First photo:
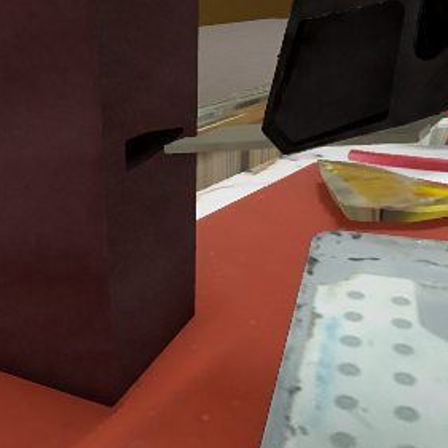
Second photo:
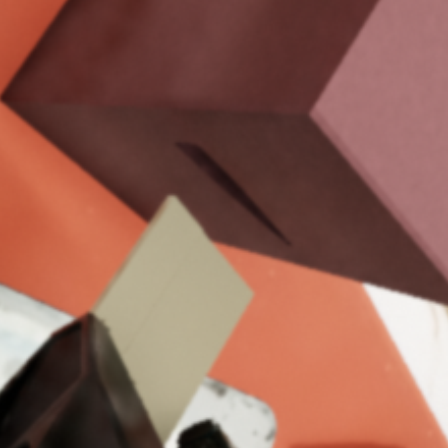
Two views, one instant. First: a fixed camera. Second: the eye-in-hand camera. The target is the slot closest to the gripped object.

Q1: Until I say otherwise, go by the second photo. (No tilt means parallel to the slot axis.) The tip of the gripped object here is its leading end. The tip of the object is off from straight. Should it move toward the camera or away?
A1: toward

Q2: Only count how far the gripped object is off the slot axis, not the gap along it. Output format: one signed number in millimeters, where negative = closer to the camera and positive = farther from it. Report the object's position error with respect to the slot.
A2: -1.7

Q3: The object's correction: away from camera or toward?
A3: Away from the camera.
